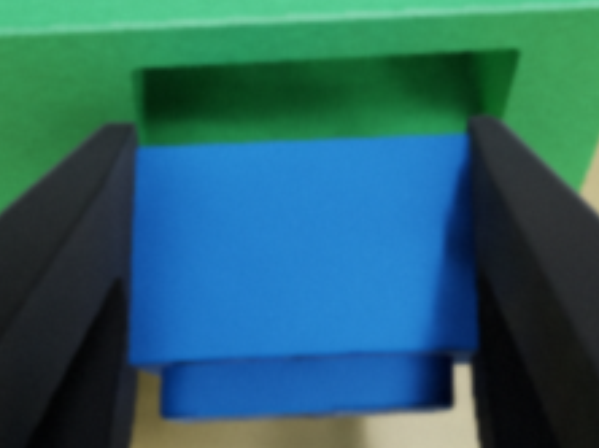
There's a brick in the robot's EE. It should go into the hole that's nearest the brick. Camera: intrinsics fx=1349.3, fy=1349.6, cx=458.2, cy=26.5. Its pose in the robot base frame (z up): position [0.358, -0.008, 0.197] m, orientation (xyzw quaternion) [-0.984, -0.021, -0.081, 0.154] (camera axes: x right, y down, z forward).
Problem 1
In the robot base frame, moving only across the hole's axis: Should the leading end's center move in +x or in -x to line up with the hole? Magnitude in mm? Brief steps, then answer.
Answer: Move right ≈ 2.1 mm, along [0.98, 0.15, 0.09]
Move away from the camera ≈ 0.0 mm, along [0.13, -0.32, -0.94]
x: 2.1 × 0.98 + 0.0 × 0.13 = 2.1 mm
=> 2.1 mm +x

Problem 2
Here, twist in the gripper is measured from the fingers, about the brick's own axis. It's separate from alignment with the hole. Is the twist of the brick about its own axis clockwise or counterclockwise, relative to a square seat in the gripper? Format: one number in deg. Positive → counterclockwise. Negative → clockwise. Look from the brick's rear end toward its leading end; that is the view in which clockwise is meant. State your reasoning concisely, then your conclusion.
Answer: Across its leading end, its midline runs from (145, 166) to (471, 152)
Square in the fingers, that would run from (143, 162) to (471, 156)
So it's rolled about 5° counterclockwise
=> 5

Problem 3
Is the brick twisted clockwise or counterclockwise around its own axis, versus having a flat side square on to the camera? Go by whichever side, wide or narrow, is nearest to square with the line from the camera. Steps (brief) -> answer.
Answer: Across its leading end, its midline runs from (145, 166) to (471, 152)
Square to the camera, that would run from (142, 162) to (470, 156)
So it's rolled about 6° counterclockwise
=> Counterclockwise

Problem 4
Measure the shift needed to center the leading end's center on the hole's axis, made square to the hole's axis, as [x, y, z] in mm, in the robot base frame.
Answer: [2.1, 0.3, 0.2]

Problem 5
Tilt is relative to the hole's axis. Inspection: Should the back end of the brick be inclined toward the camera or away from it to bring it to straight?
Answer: The back end should be inclined 17° toward the camera.

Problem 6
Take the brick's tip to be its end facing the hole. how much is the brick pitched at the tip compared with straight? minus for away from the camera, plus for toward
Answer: +17°

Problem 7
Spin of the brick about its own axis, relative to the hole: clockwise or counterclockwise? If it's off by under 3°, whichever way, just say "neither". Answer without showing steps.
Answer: Counterclockwise

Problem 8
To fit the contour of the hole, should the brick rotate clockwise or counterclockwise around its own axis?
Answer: Clockwise

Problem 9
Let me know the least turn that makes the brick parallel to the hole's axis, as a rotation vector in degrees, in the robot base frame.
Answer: [-18, -1, 4]

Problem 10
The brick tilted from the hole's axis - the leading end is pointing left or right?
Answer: Right

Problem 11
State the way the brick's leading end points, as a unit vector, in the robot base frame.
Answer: [-0.05, 1.00, -0.03]
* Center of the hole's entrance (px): (326, 117)
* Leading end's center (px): (308, 159)
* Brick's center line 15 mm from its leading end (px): (309, 316)
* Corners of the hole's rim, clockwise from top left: (130, 68), (521, 48), (491, 159), (144, 182)
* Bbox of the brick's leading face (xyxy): [126, 132, 471, 183]
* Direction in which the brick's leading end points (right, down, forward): [-0.04, -0.95, 0.32]
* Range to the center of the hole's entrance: 13.4 cm
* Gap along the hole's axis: 4.5 mm
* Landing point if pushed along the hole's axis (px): (305, 120)
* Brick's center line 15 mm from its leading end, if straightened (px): (322, 301)
